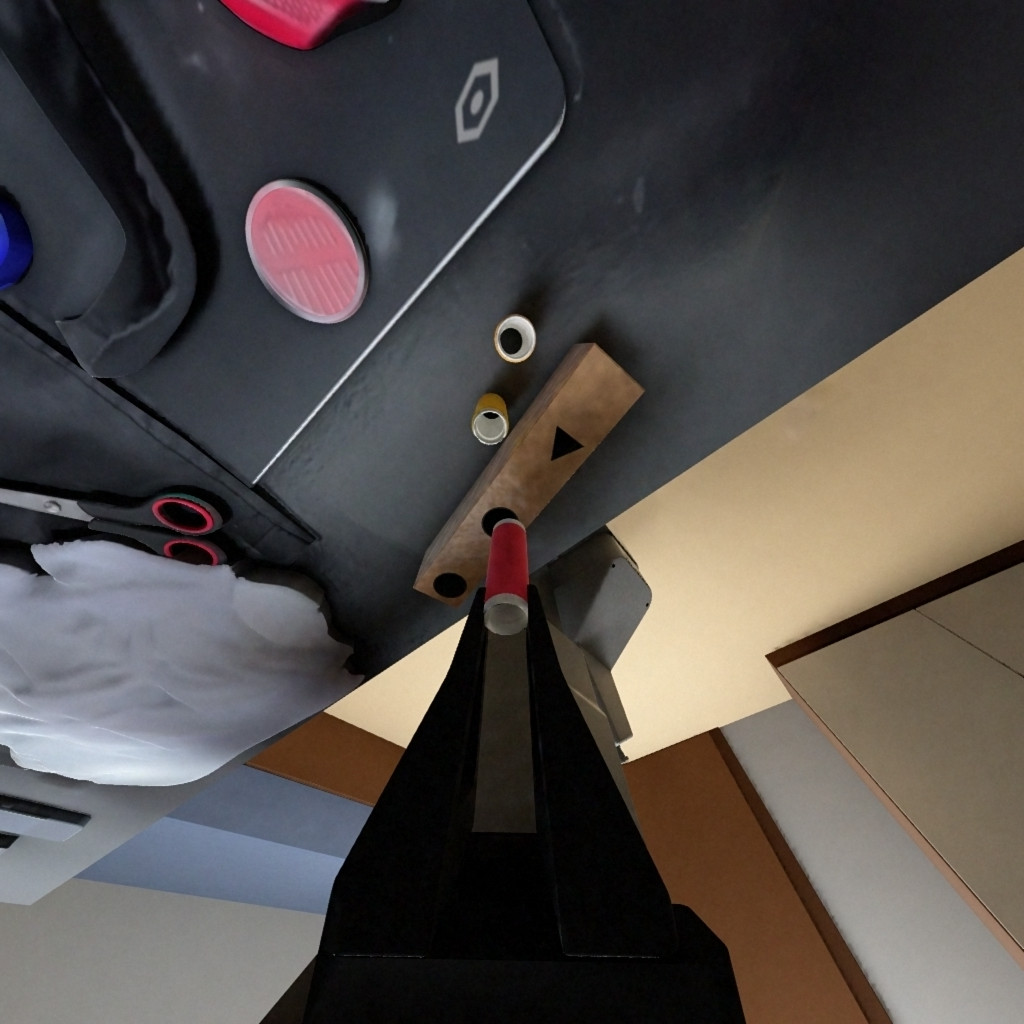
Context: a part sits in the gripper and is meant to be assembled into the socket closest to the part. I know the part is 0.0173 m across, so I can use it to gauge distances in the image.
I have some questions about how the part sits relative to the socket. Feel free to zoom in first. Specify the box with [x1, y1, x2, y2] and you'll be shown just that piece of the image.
[400, 440, 590, 630]
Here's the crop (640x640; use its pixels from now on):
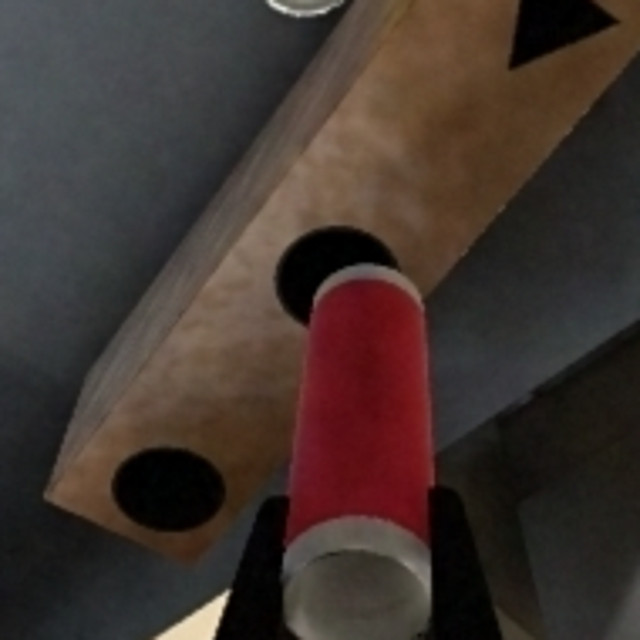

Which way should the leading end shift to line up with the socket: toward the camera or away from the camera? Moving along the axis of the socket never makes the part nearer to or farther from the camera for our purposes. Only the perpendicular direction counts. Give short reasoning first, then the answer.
Leading end at (367, 310), socket at (337, 281)
Gap along the axis ≈ 30.4 mm
Pushed straight in, it lands at (361, 219)
Its miss has a component of 60.8 px toward the camera
Scale that way ≈ 4.76 px/mm
Offset = 60.8 / 4.76 = 12.8 mm
Answer: away

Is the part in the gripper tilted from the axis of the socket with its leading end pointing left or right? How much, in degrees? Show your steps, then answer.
Leading end at (367, 310)
50 mm back along its center line: (359, 552)
If it were straight, that would be at (384, 553)
The difference has a component of 25.4 px left
At about 9.06 px/mm, that's 25.4 / 9.06 = 2.8 mm
Its back end leans asin(2.8 / 50) = 3° that way, so its leading end points right
Answer: right, 3°

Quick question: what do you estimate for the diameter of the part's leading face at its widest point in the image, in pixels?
109 px

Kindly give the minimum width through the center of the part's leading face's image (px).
92 px

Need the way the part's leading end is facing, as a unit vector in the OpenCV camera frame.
[0.01, -0.48, 0.88]

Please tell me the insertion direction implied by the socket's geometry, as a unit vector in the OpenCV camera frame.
[-0.05, -0.48, 0.88]
